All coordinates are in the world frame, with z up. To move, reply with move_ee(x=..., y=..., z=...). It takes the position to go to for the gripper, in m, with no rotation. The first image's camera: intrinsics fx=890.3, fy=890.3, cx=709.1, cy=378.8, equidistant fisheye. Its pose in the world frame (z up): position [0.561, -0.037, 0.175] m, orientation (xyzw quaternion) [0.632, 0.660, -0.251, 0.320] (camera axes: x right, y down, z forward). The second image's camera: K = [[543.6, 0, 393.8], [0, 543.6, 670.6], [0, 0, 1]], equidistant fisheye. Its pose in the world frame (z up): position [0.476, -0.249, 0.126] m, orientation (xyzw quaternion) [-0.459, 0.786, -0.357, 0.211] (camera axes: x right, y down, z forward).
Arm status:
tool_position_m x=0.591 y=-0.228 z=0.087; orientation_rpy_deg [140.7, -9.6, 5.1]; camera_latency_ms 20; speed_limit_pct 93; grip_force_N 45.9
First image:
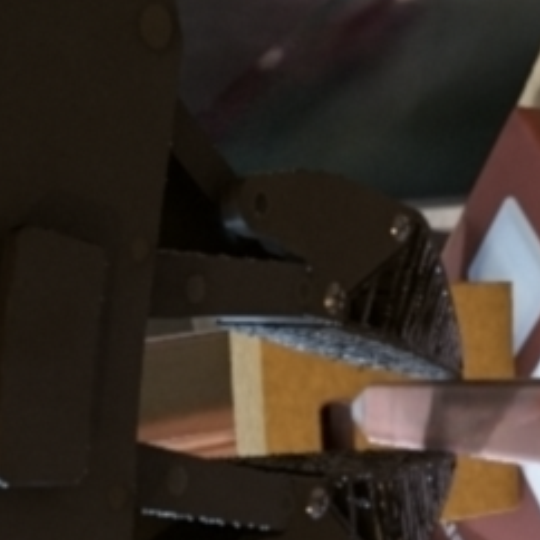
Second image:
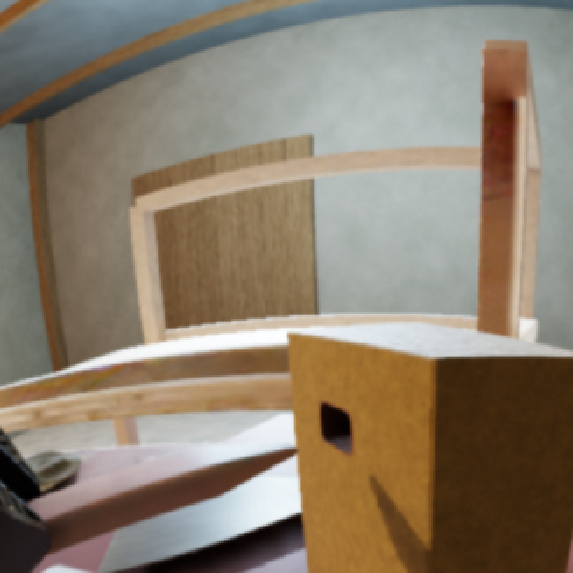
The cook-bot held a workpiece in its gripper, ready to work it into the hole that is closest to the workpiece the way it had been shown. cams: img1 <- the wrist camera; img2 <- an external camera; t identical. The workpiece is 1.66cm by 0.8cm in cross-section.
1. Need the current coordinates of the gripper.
x=0.591 y=-0.228 z=0.087
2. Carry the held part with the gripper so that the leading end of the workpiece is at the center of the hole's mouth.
move_ee(x=0.600, y=-0.242, z=0.088)
